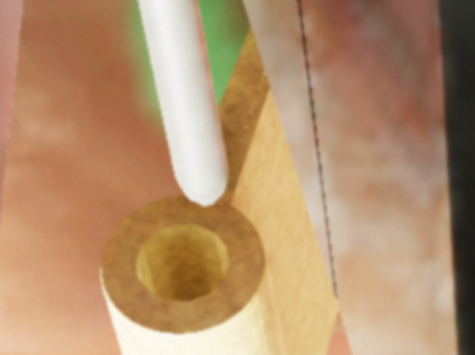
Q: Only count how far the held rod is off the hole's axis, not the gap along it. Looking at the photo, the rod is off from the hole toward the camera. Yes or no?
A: Yes

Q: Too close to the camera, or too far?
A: Too close.

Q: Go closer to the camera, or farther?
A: Farther.

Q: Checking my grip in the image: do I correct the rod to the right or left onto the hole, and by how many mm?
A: Left, 3 mm

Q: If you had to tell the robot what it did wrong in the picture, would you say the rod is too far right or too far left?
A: I'd say it's too far right.
